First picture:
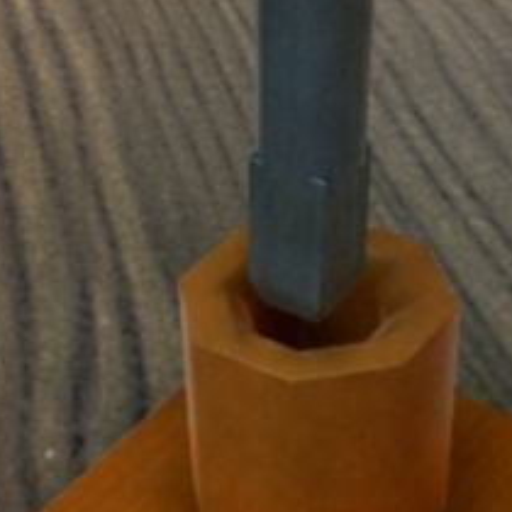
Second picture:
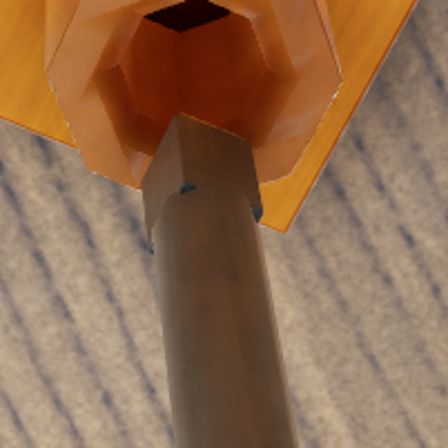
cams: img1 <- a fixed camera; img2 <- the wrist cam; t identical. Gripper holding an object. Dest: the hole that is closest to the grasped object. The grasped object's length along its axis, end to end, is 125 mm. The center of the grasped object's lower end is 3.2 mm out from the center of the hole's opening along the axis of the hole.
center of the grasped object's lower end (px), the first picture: [307, 298]
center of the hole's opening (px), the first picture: [316, 291]
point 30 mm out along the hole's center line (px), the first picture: [316, 3]
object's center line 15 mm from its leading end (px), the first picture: [310, 159]
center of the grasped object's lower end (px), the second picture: [193, 149]
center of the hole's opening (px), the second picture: [194, 78]
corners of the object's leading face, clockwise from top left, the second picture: [175, 104], [243, 130], [211, 192], [145, 167]
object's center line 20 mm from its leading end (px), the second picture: [209, 256]
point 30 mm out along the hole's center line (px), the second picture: [211, 236]
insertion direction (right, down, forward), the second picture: [-0.04, -0.63, 0.77]
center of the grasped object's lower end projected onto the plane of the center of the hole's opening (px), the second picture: [192, 133]
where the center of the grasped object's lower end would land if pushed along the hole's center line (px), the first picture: [307, 325]
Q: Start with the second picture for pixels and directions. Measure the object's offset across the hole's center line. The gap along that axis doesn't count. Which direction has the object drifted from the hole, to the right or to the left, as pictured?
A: It has drifted to the left.
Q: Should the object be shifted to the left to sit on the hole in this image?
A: No
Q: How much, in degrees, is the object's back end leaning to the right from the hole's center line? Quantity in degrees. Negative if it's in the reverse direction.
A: 1
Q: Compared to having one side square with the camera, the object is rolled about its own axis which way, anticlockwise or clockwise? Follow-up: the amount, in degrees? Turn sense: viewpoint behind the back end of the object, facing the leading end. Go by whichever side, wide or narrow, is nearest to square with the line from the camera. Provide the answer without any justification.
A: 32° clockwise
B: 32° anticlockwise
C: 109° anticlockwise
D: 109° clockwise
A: A
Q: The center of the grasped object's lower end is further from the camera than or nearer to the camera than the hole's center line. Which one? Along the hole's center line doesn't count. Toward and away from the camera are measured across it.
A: further
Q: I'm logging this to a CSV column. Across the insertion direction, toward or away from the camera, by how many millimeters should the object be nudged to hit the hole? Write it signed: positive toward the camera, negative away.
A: 6
